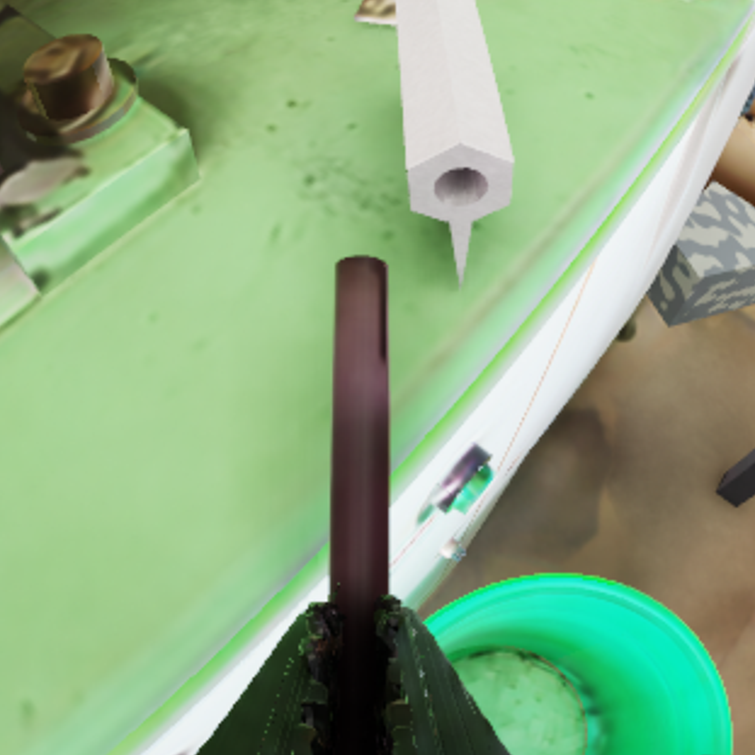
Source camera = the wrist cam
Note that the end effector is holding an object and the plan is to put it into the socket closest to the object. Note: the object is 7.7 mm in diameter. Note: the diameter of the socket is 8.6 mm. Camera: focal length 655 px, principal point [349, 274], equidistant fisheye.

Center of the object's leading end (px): [361, 267]
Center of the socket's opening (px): [460, 187]
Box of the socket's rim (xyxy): [433, 167, 488, 206]
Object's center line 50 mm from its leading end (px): [358, 636]
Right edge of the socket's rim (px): [488, 186]
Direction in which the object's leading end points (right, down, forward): [0.01, -0.91, 0.42]
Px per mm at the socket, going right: 6.4
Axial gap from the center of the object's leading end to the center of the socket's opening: 1.42 cm
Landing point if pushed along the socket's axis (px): [361, 194]

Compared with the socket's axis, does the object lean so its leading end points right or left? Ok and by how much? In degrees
Right, 1°

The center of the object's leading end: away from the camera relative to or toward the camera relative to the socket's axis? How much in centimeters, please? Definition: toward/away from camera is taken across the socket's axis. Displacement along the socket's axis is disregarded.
Away, 0.03 cm

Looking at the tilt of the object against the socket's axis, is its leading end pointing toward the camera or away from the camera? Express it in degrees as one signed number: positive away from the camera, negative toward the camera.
-12

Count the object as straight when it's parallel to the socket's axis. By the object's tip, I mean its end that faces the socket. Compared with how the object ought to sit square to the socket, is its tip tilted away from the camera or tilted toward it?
Toward it
